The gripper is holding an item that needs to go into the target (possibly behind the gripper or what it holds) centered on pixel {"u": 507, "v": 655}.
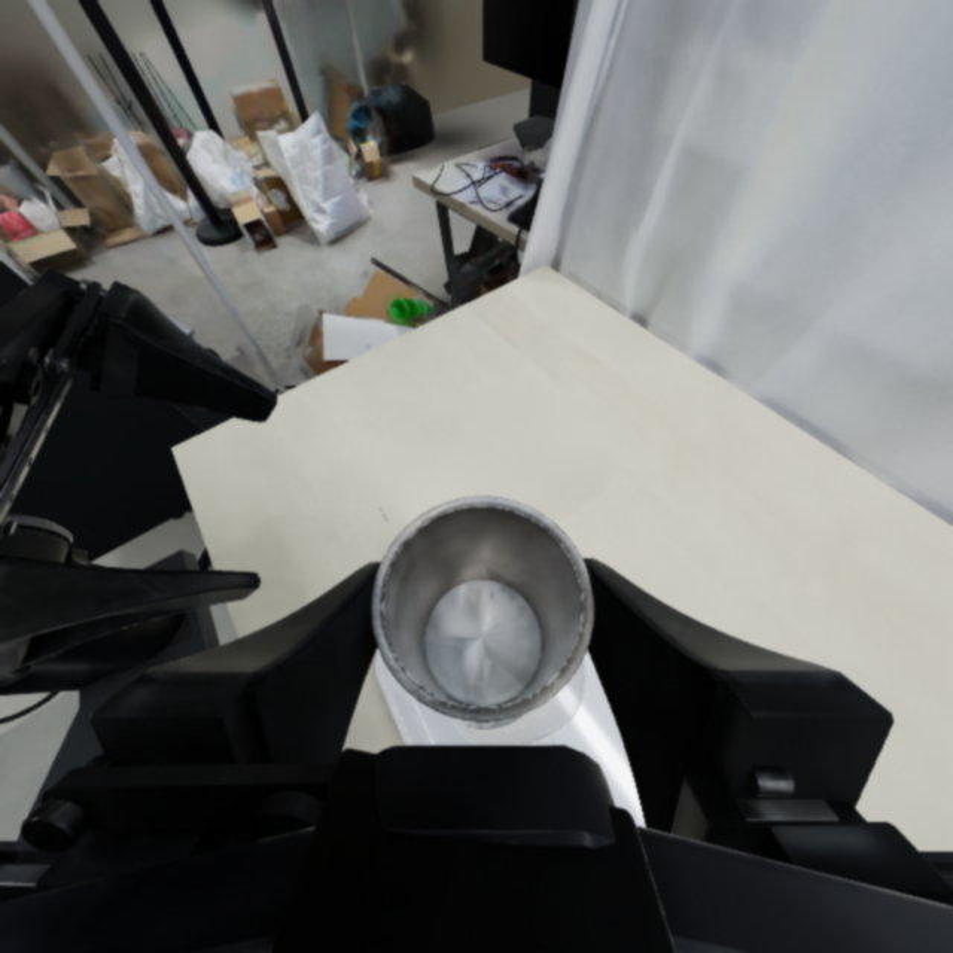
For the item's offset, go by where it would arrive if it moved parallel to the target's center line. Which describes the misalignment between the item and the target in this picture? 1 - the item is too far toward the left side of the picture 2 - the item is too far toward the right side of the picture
1

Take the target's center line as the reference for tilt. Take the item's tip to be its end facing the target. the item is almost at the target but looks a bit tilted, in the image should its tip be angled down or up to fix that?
its tip should be angled up.

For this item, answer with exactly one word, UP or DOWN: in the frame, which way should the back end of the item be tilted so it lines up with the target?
DOWN

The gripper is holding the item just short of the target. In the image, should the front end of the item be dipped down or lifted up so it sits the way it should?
up

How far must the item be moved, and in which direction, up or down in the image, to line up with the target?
5.2 mm down
